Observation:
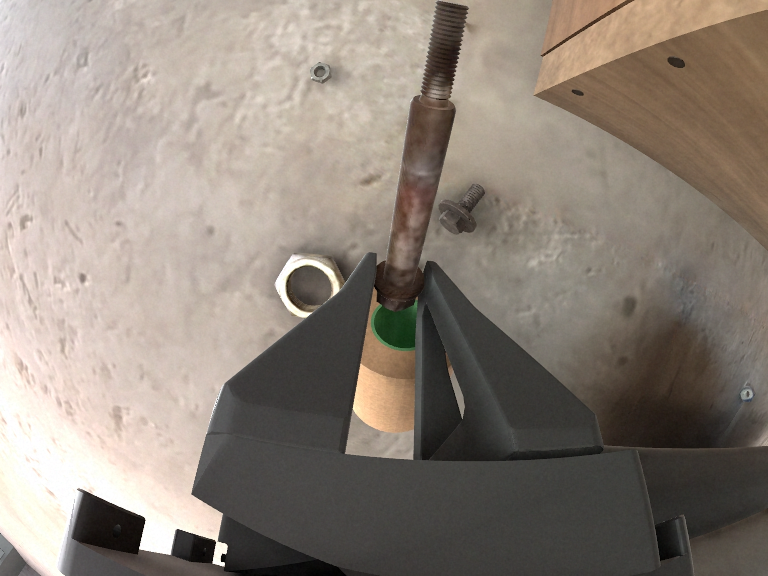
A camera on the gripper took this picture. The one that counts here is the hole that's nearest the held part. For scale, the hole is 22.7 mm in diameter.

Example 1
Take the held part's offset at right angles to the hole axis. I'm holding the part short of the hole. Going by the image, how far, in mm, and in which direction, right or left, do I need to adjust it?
4 mm, right

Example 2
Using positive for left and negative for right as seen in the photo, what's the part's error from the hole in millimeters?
+4 mm

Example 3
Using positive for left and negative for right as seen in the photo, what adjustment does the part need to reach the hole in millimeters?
-4 mm

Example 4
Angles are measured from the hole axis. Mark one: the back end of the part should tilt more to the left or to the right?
left

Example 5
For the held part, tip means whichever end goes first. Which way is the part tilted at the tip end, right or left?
Left
